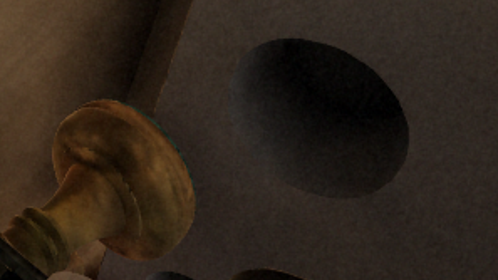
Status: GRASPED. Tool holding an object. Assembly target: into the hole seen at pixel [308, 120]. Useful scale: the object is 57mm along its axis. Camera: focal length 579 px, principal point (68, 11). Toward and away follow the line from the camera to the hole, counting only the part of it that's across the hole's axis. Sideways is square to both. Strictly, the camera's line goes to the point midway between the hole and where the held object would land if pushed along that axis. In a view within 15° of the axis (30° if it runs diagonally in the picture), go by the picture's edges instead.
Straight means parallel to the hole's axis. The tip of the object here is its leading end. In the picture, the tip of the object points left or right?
right
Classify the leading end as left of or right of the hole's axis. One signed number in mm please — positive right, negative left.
-19
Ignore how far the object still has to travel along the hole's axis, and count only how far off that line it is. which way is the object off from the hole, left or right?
left
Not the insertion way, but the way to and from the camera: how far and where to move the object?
22 mm closer to the camera
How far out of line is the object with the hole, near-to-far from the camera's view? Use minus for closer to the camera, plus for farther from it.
+22 mm
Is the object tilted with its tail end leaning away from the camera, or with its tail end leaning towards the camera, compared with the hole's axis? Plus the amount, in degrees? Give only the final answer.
Away, 4 degrees
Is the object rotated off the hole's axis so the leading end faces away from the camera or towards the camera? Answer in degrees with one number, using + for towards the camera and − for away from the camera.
4
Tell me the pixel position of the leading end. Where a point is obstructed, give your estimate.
(134, 167)
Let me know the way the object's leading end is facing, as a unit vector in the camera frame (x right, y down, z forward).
[0.70, -0.32, 0.64]
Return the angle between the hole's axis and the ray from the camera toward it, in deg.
34 degrees
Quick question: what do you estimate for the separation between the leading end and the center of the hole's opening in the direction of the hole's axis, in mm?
20 mm
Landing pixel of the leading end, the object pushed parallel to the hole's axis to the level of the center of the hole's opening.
(182, 121)
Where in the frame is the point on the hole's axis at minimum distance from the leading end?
(270, 175)
